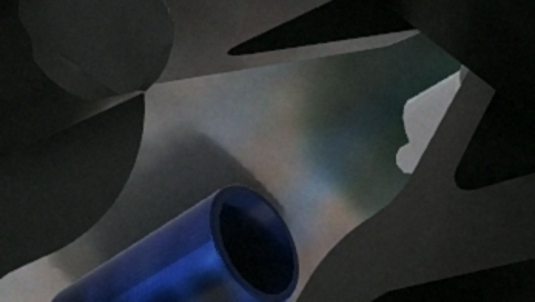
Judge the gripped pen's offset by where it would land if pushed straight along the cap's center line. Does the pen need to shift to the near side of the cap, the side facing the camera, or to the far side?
near
